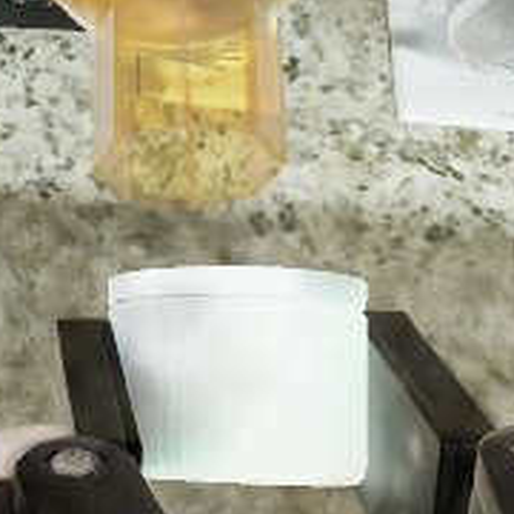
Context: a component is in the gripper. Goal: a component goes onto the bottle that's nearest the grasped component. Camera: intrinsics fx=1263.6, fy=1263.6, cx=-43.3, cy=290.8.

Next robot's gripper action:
Swing the component's back end 3 deg right and 16 deg to the near side, pivoting on its leading end. Shift the component 0.5 cm left and 0.8 cm to the far side. Then guide it straight on.
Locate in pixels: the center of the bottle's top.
(188, 168)
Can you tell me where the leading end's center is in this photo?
(234, 282)
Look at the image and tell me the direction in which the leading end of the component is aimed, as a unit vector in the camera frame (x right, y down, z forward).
[0.04, -0.99, 0.12]
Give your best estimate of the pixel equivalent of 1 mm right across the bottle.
7.3
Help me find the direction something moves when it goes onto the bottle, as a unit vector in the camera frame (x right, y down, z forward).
[0.04, -0.92, 0.39]
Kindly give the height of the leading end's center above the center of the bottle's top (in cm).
2.1
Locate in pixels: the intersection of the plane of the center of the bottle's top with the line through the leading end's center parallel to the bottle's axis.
(227, 138)
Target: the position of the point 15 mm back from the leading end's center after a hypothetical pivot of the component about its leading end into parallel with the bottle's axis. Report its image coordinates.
(239, 395)
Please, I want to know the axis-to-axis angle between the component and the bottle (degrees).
16
